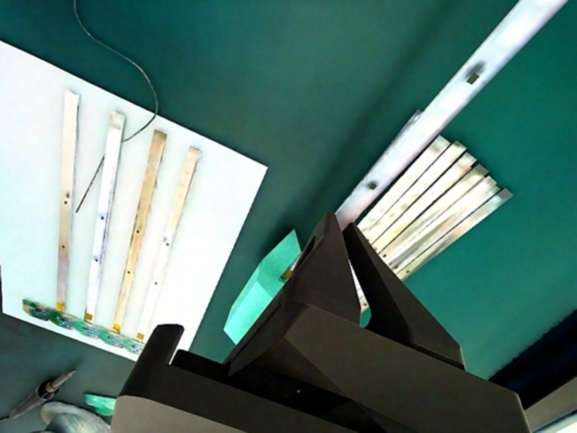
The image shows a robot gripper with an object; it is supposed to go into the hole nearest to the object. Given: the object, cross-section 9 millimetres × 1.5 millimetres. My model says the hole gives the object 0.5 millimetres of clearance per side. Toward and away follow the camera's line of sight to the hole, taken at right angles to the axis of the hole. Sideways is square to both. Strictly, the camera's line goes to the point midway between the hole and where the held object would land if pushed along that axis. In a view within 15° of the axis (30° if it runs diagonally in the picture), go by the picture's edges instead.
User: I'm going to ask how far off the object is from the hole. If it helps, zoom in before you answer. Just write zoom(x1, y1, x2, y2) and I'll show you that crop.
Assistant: zoom(240, 220, 340, 320)
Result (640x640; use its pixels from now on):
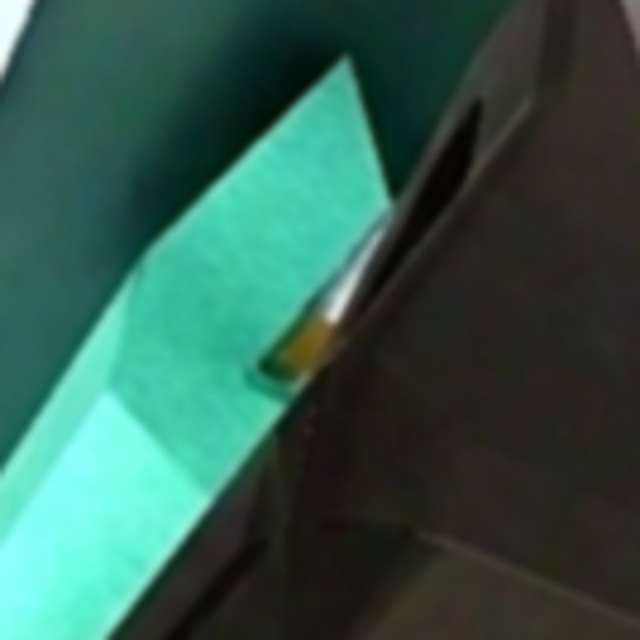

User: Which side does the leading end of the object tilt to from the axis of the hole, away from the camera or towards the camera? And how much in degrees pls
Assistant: 18° away

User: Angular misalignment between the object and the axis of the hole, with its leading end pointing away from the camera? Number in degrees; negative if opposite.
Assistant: 18

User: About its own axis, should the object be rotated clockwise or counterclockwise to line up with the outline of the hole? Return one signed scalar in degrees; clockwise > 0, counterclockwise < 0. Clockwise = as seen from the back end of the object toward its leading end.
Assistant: 2

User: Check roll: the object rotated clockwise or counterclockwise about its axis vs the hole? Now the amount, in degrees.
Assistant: 2° counterclockwise
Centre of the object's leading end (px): (298, 381)
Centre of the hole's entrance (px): (288, 397)
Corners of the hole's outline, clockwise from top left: (245, 367), (333, 411), (331, 428), (242, 384)
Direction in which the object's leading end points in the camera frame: [-0.39, 0.56, 0.73]
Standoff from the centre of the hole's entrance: 2.2 mm
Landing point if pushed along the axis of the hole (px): (288, 395)
